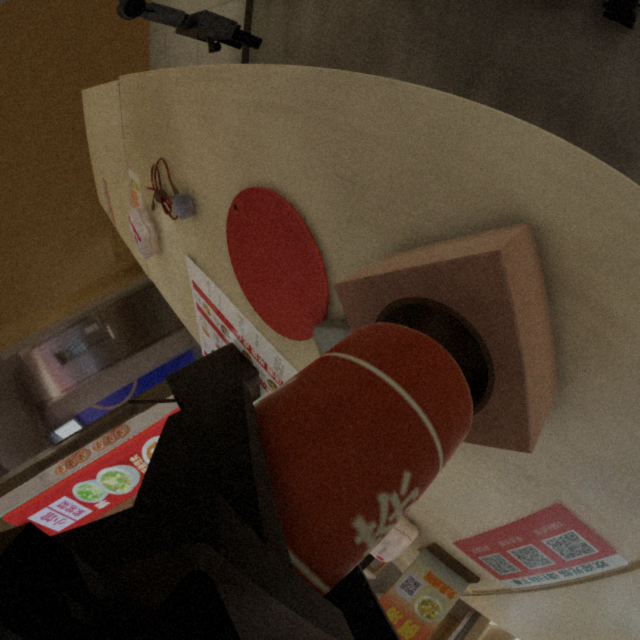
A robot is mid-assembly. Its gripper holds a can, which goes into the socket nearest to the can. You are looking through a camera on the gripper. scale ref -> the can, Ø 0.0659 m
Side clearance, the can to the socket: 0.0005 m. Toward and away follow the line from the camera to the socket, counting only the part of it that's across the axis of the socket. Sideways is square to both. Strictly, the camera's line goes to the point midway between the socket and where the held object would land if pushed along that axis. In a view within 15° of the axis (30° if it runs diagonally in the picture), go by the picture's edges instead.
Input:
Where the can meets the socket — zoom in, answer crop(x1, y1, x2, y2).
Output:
crop(220, 260, 600, 640)
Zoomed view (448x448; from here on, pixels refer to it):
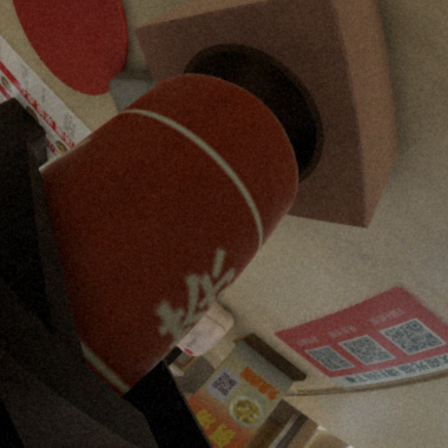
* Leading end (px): (231,138)
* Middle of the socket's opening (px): (245,122)
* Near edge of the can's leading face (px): (266,102)
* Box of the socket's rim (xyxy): [185, 51, 315, 183]
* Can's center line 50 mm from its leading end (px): (139,229)
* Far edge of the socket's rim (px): (212,155)
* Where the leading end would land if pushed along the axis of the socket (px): (260,108)
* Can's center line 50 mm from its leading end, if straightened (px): (139,225)
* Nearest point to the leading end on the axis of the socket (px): (216,151)

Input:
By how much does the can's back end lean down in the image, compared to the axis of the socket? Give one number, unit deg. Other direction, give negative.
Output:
1

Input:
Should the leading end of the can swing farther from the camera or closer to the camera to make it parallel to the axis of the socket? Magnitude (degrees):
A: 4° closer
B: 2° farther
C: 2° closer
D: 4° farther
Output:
D

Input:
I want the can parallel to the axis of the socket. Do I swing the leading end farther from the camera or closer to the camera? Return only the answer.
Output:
Farther

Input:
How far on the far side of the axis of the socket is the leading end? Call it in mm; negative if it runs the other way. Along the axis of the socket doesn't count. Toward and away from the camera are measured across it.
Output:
-12
